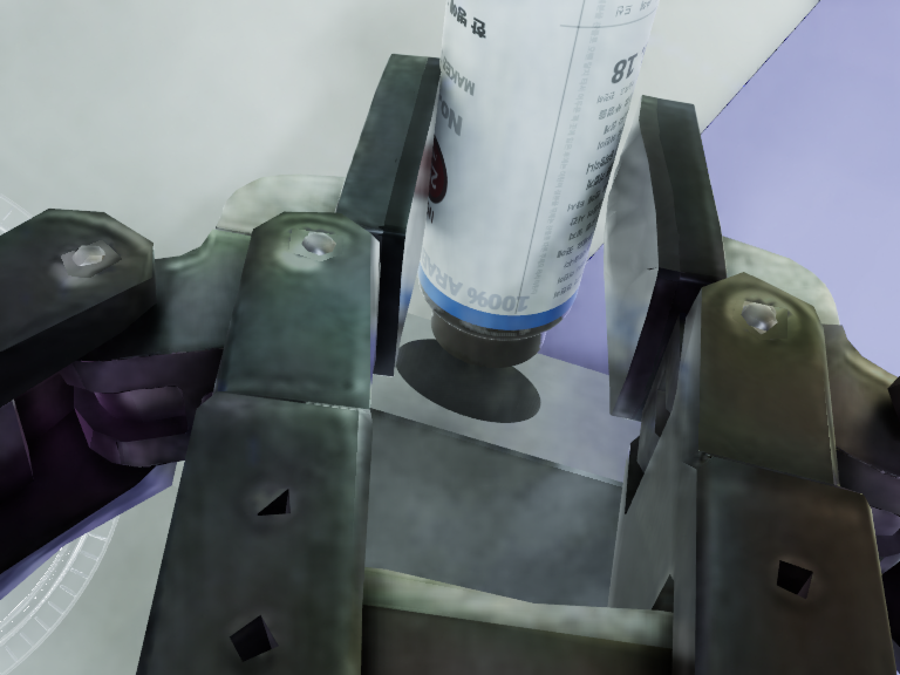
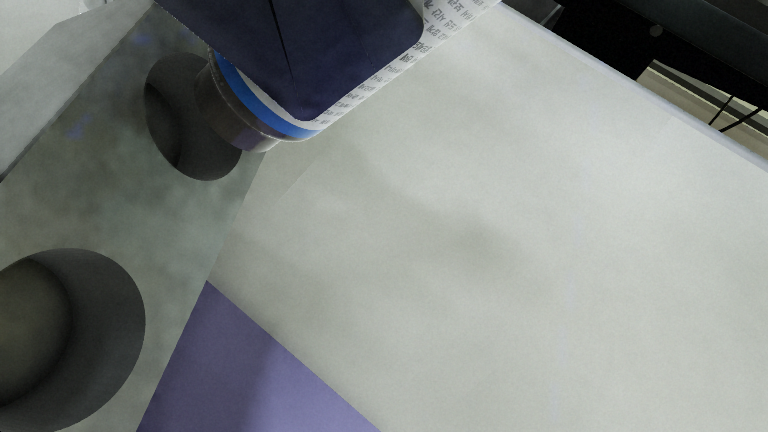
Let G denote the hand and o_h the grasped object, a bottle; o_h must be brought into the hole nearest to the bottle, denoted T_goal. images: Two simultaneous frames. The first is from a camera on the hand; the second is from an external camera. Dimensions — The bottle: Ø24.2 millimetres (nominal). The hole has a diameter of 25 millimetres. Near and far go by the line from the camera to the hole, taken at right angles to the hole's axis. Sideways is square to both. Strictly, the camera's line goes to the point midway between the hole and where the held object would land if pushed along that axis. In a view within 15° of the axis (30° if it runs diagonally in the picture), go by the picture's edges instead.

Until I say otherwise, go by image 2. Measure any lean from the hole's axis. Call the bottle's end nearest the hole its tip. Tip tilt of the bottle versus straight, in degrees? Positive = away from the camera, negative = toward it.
+2°
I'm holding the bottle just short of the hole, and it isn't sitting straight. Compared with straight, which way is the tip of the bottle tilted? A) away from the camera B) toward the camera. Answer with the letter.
A
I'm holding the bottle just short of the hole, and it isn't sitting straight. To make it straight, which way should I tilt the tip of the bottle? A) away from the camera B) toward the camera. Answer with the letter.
B
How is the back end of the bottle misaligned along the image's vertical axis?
Tilted up
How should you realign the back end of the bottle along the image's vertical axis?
Tilt it down
